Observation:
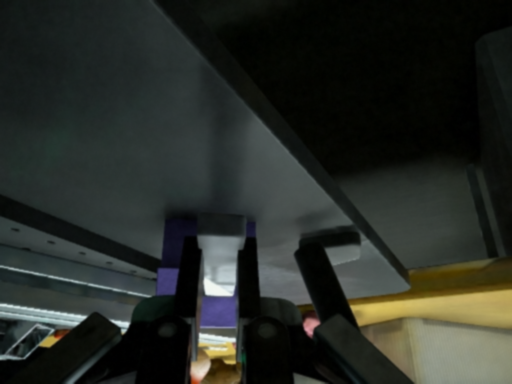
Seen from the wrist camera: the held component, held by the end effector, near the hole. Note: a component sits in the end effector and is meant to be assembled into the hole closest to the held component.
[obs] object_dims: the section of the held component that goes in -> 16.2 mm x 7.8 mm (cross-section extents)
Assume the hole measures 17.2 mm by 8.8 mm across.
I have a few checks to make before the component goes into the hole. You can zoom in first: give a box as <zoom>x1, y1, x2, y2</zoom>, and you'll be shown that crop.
<zoom>180, 250, 280, 350</zoom>
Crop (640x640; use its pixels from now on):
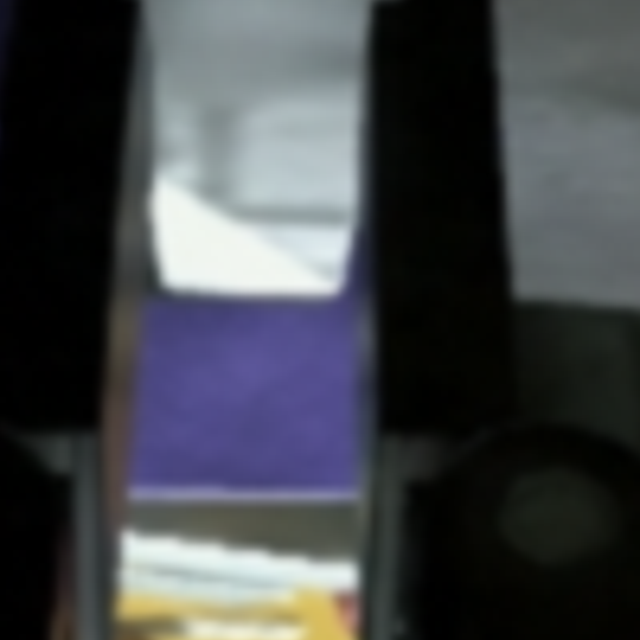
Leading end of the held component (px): x=255, y=250
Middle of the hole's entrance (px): x=228, y=244
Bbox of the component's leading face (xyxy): [166, 205, 342, 296]
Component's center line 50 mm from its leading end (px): x=262, y=140
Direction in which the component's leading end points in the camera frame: [-0.09, 0.37, 0.92]
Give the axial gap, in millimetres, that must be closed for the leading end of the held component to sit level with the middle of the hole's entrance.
Hard to tell when looking along the axis: probably 0 to 24 mm. A side view would settle it.
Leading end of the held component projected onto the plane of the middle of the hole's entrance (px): x=254, y=251
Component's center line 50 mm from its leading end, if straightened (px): x=269, y=240
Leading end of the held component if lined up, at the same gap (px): x=228, y=244
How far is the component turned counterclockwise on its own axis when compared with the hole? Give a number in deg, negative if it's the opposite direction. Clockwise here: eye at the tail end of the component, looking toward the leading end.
0
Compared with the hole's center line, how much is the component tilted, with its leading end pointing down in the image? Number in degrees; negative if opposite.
8
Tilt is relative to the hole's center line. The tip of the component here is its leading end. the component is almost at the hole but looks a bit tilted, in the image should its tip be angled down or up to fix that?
its tip should be angled up.
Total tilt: 8°
